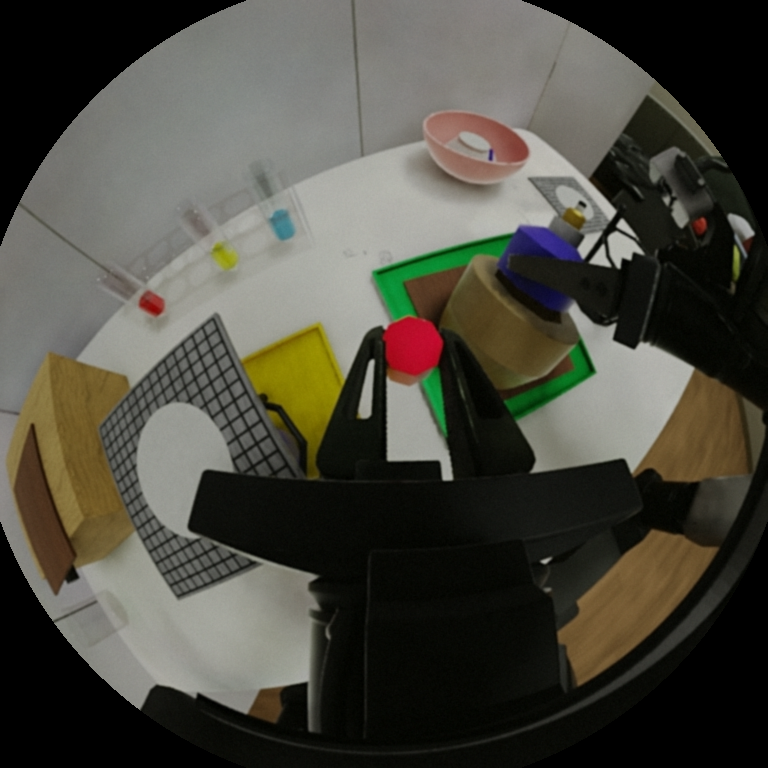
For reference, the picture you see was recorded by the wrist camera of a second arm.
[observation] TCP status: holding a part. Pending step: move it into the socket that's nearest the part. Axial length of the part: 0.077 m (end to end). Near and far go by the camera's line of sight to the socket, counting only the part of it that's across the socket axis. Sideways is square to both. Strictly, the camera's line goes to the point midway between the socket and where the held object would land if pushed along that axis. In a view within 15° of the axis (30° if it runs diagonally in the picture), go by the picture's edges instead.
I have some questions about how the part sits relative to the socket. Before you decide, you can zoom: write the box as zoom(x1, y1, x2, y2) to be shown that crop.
zoom(420, 170, 640, 390)
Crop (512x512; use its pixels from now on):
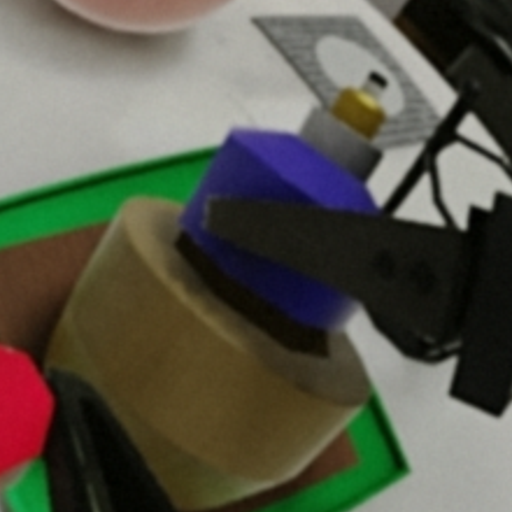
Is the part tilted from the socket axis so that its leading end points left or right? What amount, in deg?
Right, 1.9°
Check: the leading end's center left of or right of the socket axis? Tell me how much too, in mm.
Left, 2.9 mm
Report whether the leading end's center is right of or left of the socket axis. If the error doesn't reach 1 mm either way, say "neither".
Left
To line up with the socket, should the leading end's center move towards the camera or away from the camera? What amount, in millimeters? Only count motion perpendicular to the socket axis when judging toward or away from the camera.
Hard to tell from this view: probably between 2.0 mm towards and 11.0 mm away. A closer look or another angle would help.
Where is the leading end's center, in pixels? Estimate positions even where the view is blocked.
(263,264)
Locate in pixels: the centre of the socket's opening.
(256,288)
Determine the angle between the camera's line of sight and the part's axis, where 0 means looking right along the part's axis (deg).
75.1°
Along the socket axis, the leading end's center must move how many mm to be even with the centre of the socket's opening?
10.6 mm
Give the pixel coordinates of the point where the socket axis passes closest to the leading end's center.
(272,265)
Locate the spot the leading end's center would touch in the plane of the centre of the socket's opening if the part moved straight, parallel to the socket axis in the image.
(246,288)
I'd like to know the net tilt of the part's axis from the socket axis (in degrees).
1.9°
